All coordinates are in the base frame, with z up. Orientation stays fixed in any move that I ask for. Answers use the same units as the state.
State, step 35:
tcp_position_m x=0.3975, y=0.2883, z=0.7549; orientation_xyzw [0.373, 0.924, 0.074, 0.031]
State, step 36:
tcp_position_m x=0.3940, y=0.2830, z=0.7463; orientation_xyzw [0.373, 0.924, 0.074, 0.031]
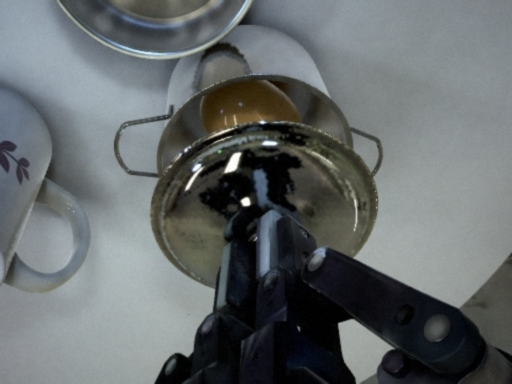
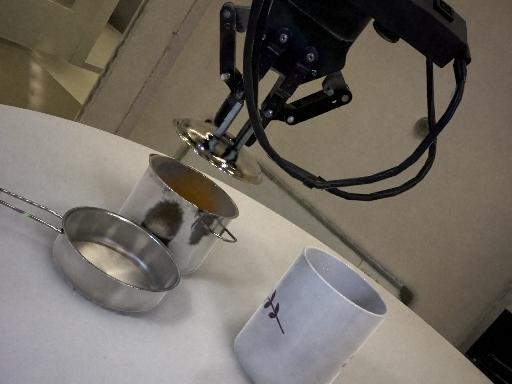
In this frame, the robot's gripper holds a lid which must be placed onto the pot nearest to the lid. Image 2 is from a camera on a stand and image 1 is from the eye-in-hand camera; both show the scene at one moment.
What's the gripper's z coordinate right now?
0.7463 m

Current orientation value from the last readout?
[0.373, 0.924, 0.074, 0.031]
